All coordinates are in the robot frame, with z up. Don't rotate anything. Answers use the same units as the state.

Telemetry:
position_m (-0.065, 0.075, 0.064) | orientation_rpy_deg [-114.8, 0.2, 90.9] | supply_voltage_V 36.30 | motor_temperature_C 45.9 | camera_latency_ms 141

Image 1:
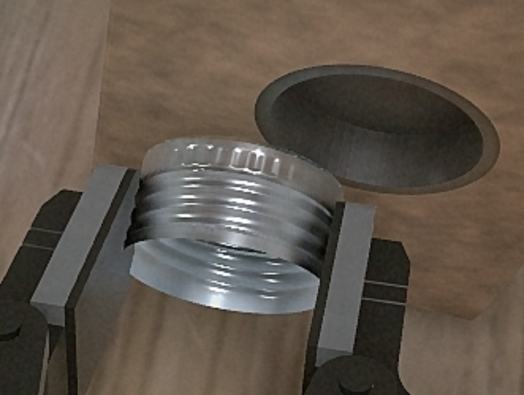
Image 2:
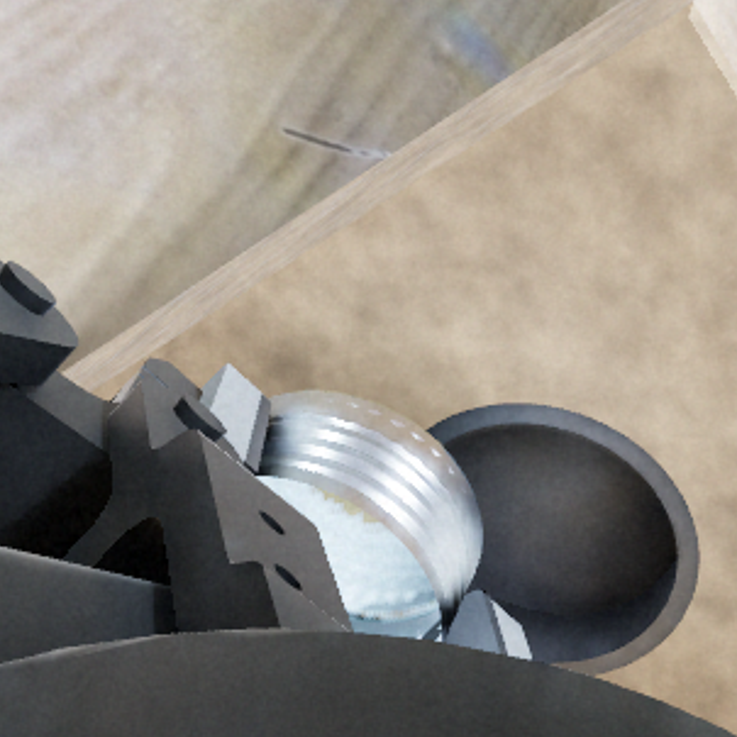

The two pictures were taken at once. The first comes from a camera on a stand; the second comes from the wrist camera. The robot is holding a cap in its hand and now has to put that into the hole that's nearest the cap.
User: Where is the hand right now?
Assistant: (-0.065, 0.075, 0.064)
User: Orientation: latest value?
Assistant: [-114.8, 0.2, 90.9]
